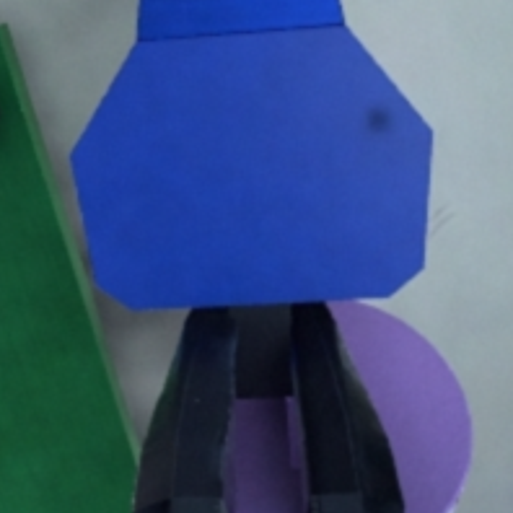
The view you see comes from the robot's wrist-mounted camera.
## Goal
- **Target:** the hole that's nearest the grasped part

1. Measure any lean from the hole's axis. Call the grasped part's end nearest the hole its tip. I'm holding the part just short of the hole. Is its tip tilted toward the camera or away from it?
Toward the camera.
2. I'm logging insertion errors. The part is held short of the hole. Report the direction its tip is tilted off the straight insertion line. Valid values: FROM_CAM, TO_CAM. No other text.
TO_CAM
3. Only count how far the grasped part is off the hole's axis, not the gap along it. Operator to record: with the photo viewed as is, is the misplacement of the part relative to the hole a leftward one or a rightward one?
Leftward
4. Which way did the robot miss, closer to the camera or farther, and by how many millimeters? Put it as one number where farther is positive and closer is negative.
+6.8 mm
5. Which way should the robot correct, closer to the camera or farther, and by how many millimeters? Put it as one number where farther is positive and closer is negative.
-6.8 mm
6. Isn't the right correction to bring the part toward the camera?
Yes
